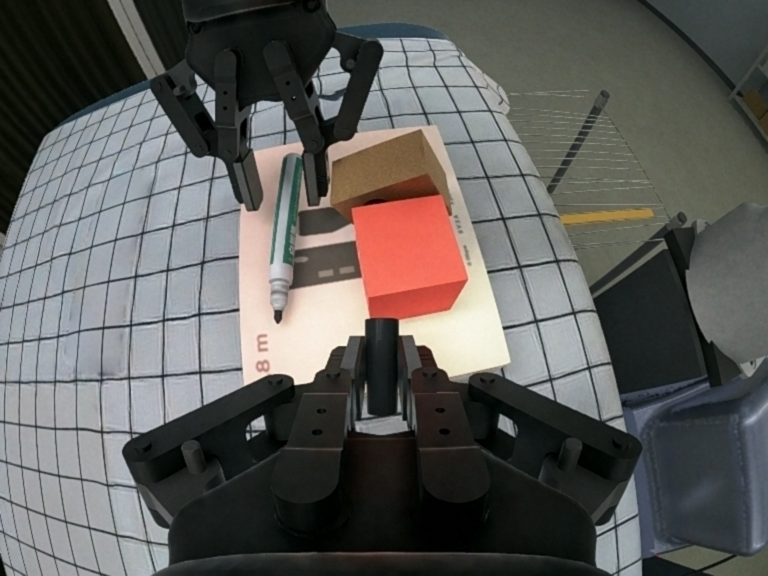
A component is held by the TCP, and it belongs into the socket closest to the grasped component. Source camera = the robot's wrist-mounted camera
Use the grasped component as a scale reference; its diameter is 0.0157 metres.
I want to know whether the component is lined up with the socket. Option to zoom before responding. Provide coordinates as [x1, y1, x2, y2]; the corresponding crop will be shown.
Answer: [160, 60, 580, 480]
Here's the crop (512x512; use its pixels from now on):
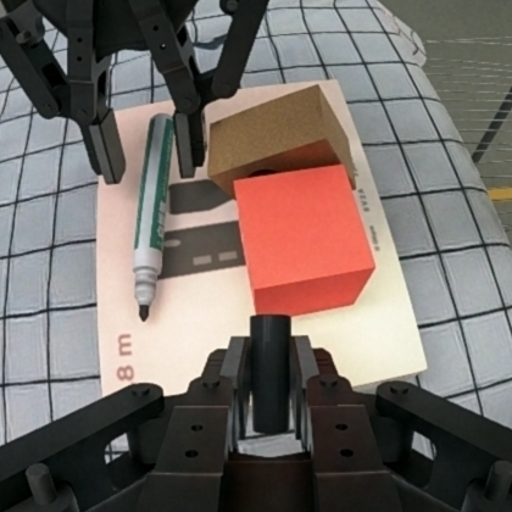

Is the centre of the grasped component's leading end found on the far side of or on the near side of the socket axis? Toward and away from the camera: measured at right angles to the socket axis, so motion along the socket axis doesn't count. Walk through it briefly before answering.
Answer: Leading end at (270, 316), socket at (265, 180)
Gap along the axis ≈ 67.9 mm
Pushed straight in, it lands at (264, 167)
Its miss has a component of 12.1 px to the near side
Scale that way ≈ 1.25 px/mm
Offset = 12.1 / 1.25 = 9.7 mm
Answer: near side

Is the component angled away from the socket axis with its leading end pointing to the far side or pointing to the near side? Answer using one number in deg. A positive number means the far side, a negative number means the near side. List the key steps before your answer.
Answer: If it were straight, the component would be seen about 74° from end-on
It's seen about 83° from end-on
Its tail end leans 83 - 74 = 9° to the far side, so its leading end points to the near side
Answer: -9

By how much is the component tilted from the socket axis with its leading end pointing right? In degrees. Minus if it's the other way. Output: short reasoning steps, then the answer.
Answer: Leading end at (270, 316)
30 mm back along its center line: (270, 396)
If it were straight, that would be at (273, 396)
The difference has a component of 2.7 px left
At about 2.73 px/mm, that's 2.7 / 2.73 = 1.0 mm
Its tail end leans asin(1.0 / 30) = 2° that way, so its leading end points right
Answer: 2

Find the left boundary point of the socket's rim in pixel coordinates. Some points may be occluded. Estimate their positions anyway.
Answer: (246, 180)

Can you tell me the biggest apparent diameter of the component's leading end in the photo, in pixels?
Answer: 42

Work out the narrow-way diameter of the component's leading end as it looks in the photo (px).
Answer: 5

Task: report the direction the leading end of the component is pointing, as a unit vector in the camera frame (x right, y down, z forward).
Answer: [-0.01, -0.98, 0.21]

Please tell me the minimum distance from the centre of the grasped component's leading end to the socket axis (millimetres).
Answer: 9.7
